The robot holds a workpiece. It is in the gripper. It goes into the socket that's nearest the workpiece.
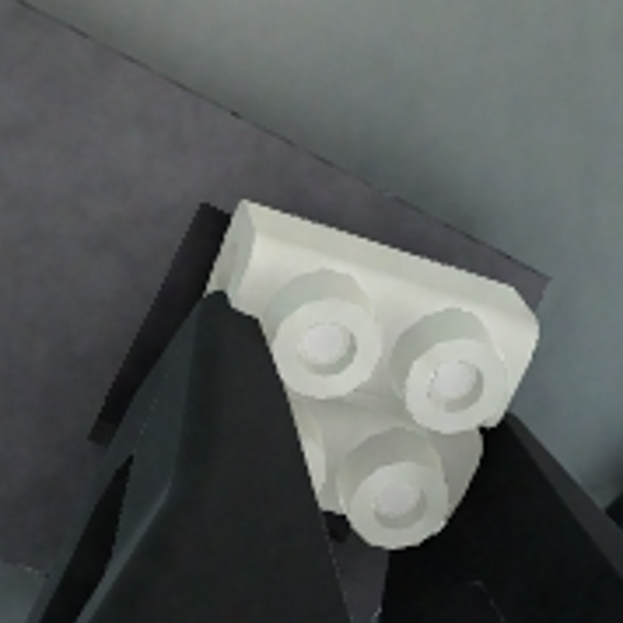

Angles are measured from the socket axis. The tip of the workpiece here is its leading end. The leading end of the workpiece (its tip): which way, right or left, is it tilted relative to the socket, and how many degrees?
Right, 3.3°
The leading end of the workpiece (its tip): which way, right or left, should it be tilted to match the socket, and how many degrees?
Left, 3.3°
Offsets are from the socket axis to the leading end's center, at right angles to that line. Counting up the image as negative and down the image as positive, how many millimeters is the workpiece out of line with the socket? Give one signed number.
-3.5 mm
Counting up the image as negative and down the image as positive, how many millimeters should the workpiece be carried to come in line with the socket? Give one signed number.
+3.5 mm
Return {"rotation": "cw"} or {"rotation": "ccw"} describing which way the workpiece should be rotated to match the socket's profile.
{"rotation": "cw"}
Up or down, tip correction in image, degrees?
Down 13.0°
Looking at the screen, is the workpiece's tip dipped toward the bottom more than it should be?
No
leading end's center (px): [332, 346]
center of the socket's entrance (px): [276, 380]
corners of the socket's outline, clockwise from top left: [202, 200], [455, 325], [343, 544], [86, 438]
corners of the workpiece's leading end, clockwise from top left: [241, 193], [504, 279], [411, 479], [159, 414]
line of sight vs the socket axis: 17.6°
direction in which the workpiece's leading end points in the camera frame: [-0.19, -0.45, 0.87]
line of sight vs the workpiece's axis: 27.5°
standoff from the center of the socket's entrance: 3.4 mm
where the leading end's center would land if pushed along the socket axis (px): [323, 338]
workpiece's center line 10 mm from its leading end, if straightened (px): [362, 374]
